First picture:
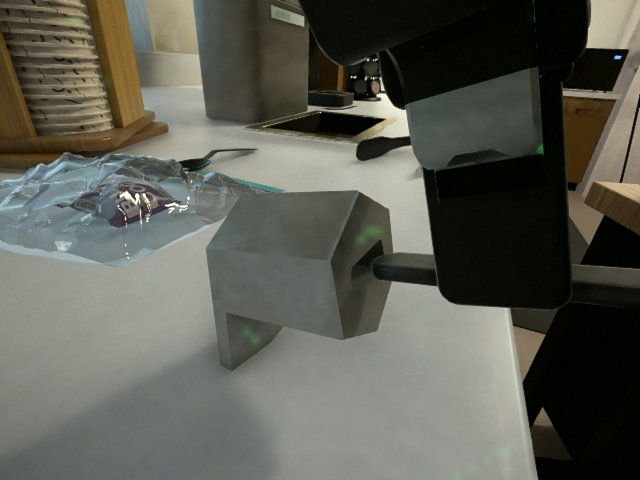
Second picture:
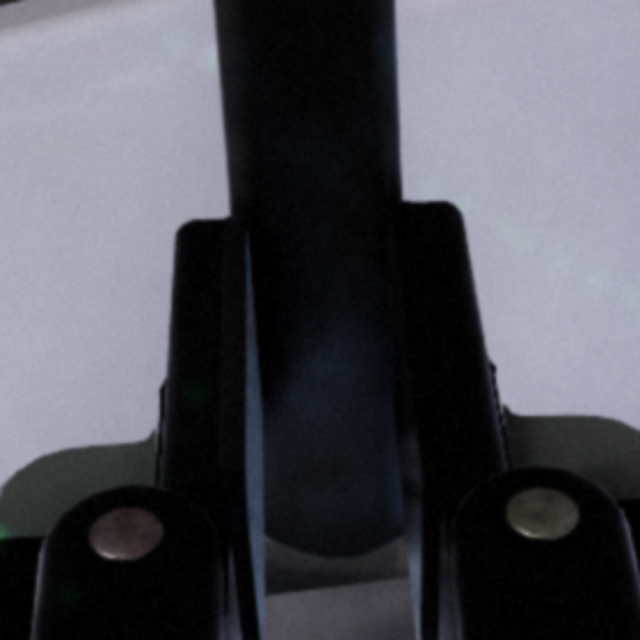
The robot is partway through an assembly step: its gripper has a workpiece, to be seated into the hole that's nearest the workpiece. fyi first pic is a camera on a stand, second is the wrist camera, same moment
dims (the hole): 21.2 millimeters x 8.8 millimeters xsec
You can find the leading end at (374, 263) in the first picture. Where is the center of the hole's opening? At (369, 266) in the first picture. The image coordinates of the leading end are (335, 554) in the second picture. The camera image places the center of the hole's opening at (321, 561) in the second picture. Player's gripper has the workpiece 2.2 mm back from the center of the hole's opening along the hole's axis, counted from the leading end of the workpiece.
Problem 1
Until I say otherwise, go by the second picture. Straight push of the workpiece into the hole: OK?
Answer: No. Twist the workpiece 11 degrees counterclockwise, as seen from its rear end. Then push it straight in.
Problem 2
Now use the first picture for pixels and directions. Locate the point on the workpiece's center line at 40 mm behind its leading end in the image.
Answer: (562, 280)
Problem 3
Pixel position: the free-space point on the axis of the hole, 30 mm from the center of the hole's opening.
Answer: (493, 279)
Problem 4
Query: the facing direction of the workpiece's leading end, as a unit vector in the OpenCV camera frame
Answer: [-0.84, -0.04, 0.54]
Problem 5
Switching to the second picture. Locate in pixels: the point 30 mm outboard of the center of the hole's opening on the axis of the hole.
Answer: (305, 315)
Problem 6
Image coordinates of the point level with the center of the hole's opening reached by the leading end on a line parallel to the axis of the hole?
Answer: (336, 570)
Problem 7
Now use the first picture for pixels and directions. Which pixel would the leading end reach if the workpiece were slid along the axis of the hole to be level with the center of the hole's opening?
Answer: (366, 262)
